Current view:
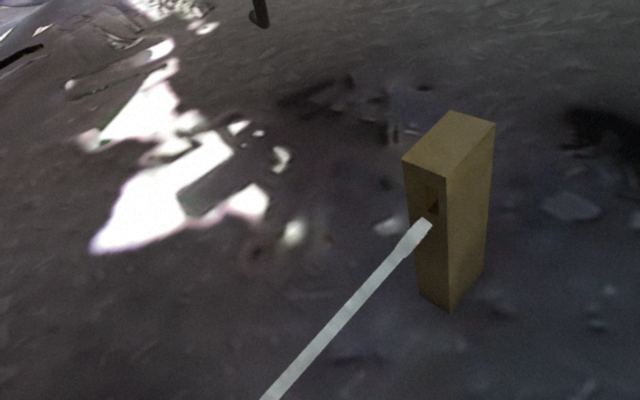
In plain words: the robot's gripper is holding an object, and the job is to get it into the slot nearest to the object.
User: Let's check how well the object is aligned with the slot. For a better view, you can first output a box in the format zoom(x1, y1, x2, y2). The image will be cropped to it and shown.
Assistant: zoom(290, 170, 500, 380)
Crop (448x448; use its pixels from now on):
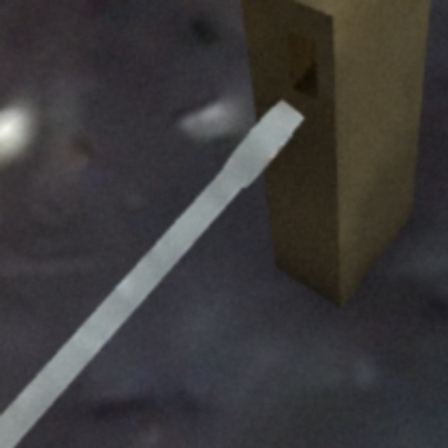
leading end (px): (287, 117)
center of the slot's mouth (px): (302, 66)
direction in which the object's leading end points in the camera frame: [0.68, -0.63, 0.37]
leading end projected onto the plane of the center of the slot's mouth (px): (310, 91)
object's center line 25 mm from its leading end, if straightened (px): (200, 216)
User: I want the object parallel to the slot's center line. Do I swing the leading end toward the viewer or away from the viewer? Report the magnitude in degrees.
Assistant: 0°
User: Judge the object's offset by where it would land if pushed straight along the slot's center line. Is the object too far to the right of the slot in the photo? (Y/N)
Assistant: Y
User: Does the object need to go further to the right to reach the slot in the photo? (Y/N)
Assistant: N
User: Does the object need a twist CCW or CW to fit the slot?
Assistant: It needs a 23° twist CCW.
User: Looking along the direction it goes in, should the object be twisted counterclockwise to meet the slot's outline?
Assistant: Yes.
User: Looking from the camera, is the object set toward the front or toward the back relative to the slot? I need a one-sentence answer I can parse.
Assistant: It is set toward the back.
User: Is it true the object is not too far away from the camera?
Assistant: No
